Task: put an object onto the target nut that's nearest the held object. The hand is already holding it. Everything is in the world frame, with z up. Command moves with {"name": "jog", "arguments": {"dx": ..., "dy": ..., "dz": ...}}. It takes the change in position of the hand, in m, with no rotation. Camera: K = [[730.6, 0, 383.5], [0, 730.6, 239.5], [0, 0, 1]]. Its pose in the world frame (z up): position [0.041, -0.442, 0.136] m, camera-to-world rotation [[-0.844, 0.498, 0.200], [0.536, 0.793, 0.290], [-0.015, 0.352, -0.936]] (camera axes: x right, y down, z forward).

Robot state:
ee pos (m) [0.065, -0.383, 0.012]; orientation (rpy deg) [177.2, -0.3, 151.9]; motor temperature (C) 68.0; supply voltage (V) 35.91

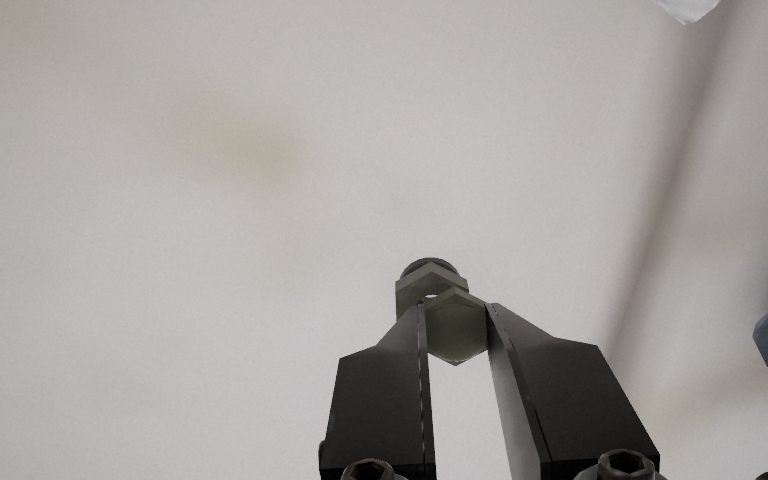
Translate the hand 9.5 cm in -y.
{"name": "jog", "arguments": {"dx": 0.000, "dy": -0.095, "dz": 0.000}}
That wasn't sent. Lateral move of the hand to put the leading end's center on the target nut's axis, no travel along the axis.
{"name": "jog", "arguments": {"dx": 0.003, "dy": -0.003, "dz": 0.000}}
